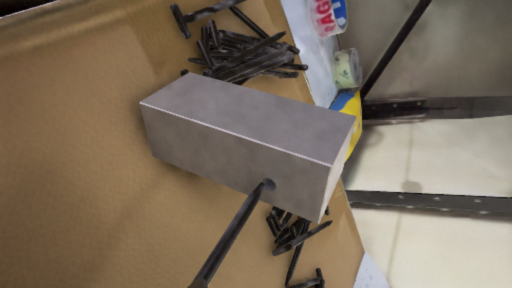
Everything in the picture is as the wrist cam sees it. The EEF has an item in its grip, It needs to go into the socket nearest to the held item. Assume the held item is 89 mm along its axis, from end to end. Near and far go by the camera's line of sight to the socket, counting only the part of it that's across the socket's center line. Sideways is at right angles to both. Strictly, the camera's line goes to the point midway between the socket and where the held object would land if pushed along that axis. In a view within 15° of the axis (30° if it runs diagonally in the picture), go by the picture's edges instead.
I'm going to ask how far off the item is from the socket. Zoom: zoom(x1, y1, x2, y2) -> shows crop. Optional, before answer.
zoom(220, 140, 320, 240)
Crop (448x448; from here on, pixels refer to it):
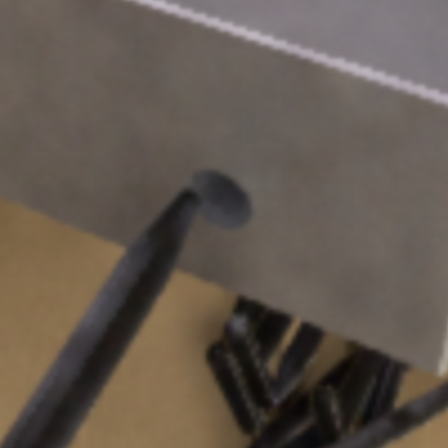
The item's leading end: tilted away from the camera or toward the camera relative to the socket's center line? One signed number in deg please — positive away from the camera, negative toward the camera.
-11
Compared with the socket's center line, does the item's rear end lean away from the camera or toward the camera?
away
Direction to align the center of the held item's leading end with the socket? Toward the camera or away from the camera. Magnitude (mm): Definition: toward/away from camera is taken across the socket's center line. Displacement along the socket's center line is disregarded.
away, 0.3 mm
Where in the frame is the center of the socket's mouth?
[218, 199]
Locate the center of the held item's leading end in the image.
[193, 192]
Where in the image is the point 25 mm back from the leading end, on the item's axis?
[49, 422]
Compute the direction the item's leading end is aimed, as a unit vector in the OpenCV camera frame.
[0.48, -0.67, 0.57]
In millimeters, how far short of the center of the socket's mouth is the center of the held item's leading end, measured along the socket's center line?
1.3 mm
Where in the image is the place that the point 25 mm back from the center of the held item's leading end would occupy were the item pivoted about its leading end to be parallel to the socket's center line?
[50, 392]
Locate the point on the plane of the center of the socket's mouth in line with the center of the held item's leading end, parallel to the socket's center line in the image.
[199, 183]
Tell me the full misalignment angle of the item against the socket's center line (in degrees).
11°
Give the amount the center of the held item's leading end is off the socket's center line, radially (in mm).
2.3 mm
